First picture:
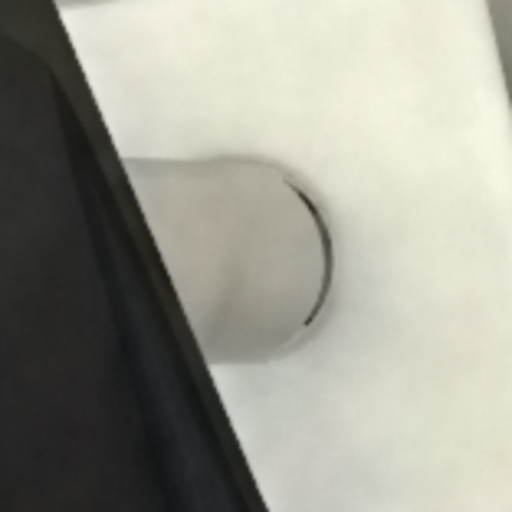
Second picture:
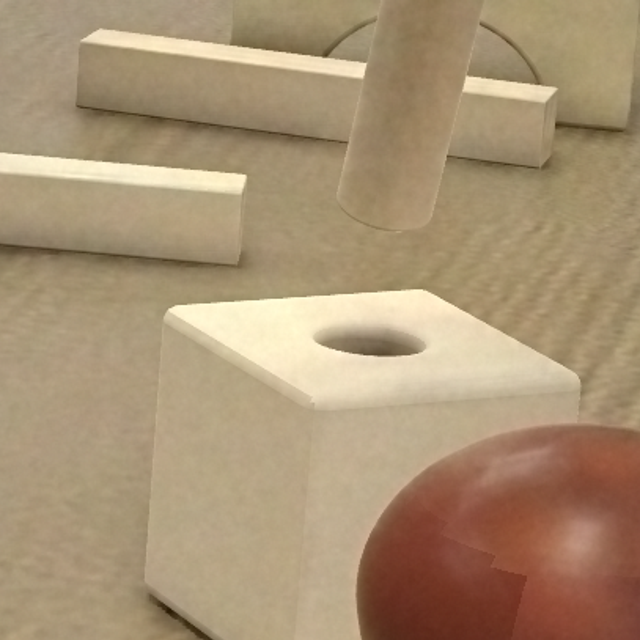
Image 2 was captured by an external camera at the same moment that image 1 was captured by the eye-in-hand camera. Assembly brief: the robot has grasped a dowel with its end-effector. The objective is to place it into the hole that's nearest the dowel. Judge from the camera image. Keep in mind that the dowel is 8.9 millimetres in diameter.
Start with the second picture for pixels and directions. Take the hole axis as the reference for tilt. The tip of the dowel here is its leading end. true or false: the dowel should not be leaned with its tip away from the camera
true

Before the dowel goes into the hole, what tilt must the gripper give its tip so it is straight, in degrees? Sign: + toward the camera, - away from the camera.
+15°

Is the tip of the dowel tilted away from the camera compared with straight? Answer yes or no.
yes

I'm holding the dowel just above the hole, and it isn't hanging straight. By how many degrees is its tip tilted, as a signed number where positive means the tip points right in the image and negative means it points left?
-7°
